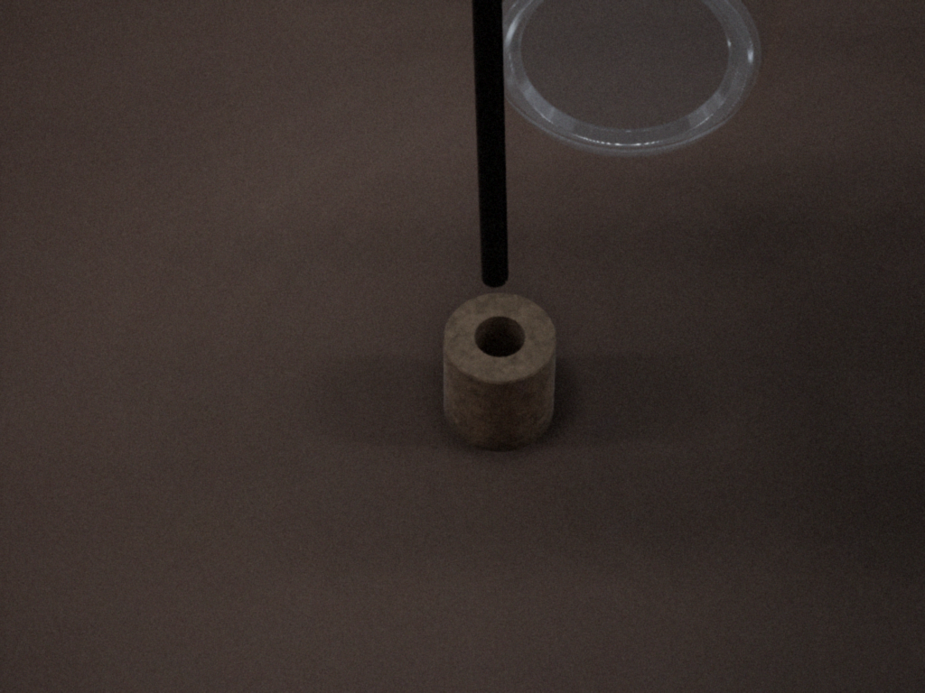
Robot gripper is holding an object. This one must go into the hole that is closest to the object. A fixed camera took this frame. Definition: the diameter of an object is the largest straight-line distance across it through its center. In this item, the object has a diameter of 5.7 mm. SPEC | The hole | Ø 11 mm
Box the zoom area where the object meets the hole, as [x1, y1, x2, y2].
[390, 180, 600, 390]
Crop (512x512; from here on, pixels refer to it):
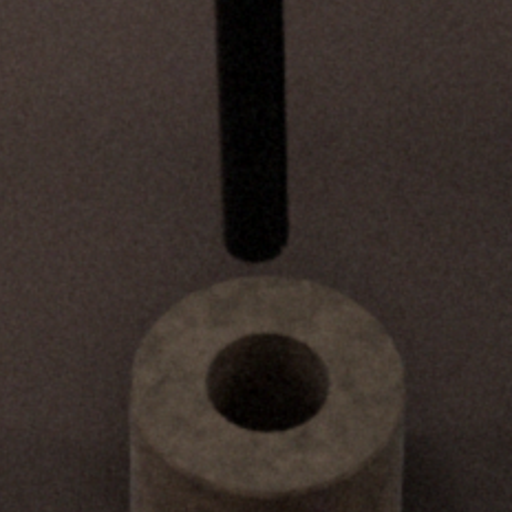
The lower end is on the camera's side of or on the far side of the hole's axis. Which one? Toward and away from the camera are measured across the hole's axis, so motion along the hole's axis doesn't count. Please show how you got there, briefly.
Lower end at [255, 237], hole at [267, 382]
Gap along the axis ≈ 15.3 mm
Pushed straight in, it lands at [254, 342]
Its miss has a component of 39.6 px away from the camera
Scale that way ≈ 8.95 px/mm
Offset = 39.6 / 8.95 = 4.4 mm
Answer: far side
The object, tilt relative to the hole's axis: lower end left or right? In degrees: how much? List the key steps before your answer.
Lower end at [255, 237]
20 mm back along its center line: [251, 88]
If it were straight, that would be at [257, 93]
The difference has a component of 6.4 px left
At about 11.74 px/mm, that's 6.4 / 11.74 = 0.5 mm
Its top leans asin(0.5 / 20) = 1° that way, so its lower end points right
Answer: 1 deg right
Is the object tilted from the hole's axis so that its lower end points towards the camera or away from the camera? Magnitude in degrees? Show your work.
If it were straight, the object would be seen about 38° from end-on
It's seen about 40° from end-on
Its top leans 40 - 38 = 2° away from the camera, so its lower end points towards the camera
Answer: 2 deg towards
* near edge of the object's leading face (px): [255, 263]
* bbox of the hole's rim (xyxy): [205, 333, 329, 432]
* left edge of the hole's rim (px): [205, 381]
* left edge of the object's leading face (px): [222, 237]
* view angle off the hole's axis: 37 deg
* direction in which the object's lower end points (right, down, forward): [0.03, 0.62, 0.78]
